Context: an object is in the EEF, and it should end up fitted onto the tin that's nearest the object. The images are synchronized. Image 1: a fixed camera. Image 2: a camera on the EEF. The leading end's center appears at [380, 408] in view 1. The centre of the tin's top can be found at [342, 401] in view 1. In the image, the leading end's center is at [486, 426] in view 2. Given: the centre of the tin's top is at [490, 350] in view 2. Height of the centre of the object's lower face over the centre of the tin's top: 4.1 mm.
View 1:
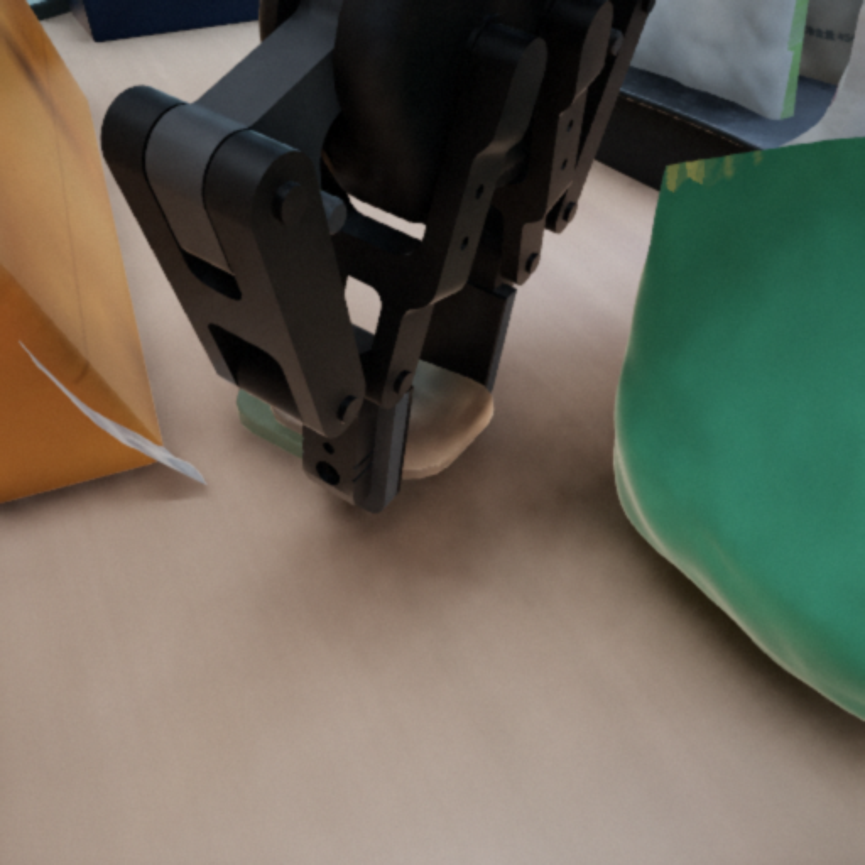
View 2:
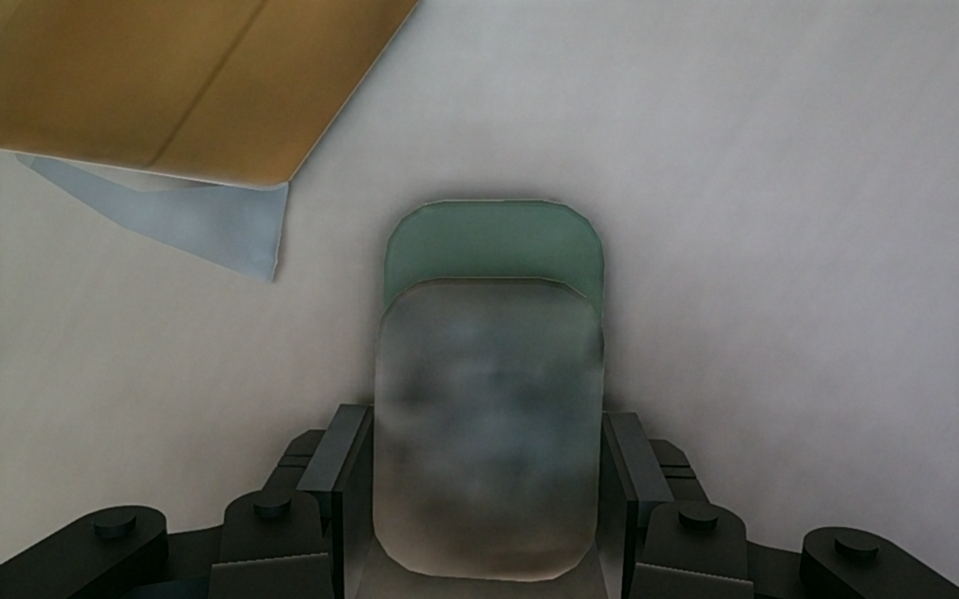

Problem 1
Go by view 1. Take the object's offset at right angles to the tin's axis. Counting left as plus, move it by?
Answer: 10.1 mm

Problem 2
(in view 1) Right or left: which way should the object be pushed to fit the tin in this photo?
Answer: It should be pushed to the left.

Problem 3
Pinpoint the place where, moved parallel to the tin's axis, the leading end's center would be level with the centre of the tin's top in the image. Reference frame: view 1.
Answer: [380, 420]

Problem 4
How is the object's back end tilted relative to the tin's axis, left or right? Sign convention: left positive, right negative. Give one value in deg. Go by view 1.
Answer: 3

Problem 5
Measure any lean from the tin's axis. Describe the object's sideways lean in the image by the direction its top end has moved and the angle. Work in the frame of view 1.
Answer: Left, 3°

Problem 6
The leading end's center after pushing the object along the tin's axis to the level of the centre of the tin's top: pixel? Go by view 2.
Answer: [486, 419]

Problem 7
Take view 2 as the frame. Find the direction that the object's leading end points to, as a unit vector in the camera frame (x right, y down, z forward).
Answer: [0.02, -0.11, 0.99]

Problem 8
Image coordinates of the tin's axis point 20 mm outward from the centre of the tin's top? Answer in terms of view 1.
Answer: [341, 339]

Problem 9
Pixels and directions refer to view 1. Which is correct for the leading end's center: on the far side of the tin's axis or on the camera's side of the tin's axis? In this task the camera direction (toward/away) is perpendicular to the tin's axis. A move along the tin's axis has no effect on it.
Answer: Camera's side

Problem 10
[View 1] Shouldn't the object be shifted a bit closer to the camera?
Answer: No
